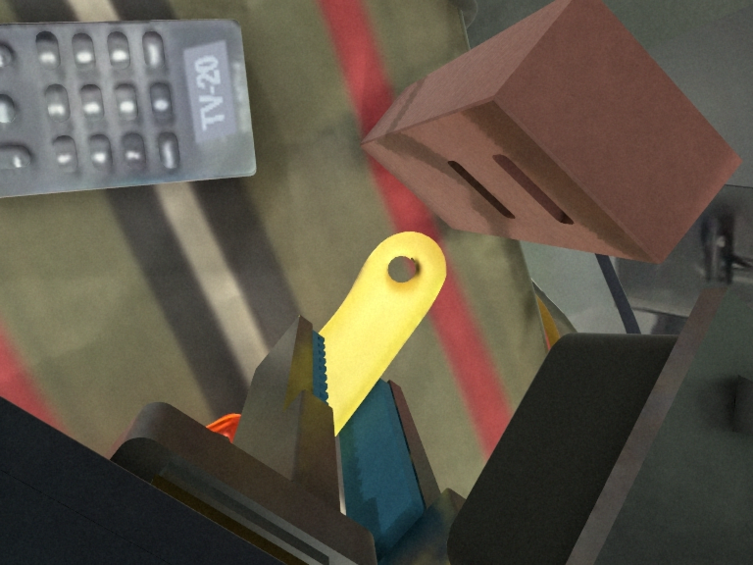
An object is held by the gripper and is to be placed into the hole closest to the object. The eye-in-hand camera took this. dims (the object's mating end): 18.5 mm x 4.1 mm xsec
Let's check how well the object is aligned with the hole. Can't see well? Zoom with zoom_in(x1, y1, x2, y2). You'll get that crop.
zoom_in(250, 60, 610, 420)
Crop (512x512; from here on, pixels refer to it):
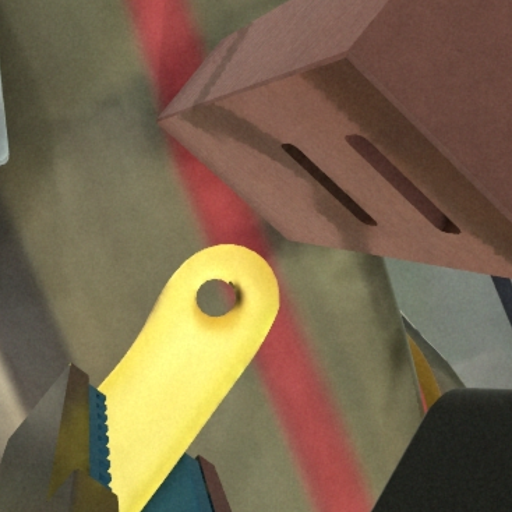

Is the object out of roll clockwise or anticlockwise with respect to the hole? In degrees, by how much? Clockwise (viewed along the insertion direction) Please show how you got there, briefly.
Across its leading end, its midline runs from (233, 237) to (280, 270)
Matched to the hole, that would run from (234, 237) to (278, 270)
So it's rolled about 19° anticlockwise
Final answer: Anticlockwise, 19°

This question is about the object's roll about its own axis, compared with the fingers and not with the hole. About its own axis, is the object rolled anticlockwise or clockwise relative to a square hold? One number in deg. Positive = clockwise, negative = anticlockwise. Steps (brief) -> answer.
Across its leading end, its midline runs from (233, 237) to (280, 270)
Square in the fingers, that would run from (234, 237) to (278, 270)
So it's rolled about 18° anticlockwise
Final answer: -18

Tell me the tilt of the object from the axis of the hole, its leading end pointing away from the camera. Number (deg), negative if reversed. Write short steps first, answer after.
If it were straight, the object would be seen about 82° from end-on
It's seen about 82° from end-on
Its back end leans 82 - 82 = 0°
Final answer: 0

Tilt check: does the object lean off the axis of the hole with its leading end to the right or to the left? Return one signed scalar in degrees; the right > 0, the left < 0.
-4

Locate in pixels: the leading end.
(256, 254)

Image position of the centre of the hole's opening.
(329, 185)

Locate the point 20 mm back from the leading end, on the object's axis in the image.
(187, 352)

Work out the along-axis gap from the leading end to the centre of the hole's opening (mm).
17.1 mm

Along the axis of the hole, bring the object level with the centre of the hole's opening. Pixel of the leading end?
(320, 175)

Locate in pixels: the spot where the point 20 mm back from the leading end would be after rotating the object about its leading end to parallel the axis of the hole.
(181, 347)

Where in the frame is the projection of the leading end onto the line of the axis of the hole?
(266, 263)

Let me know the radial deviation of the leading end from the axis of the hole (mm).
2.7 mm
